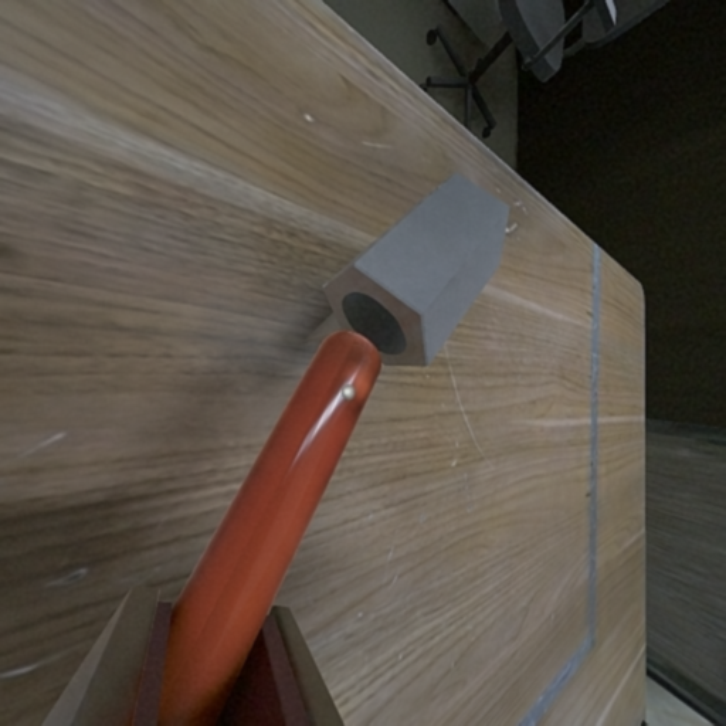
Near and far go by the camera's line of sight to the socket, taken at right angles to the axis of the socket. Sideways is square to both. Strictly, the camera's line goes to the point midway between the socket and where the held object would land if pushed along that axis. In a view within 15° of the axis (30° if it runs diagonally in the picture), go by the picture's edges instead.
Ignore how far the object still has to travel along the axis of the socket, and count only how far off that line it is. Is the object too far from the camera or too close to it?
Too close to the camera, by 2.5 mm.
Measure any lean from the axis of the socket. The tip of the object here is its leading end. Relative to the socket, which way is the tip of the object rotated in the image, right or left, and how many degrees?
Left, 14 degrees
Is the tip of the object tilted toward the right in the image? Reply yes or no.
no
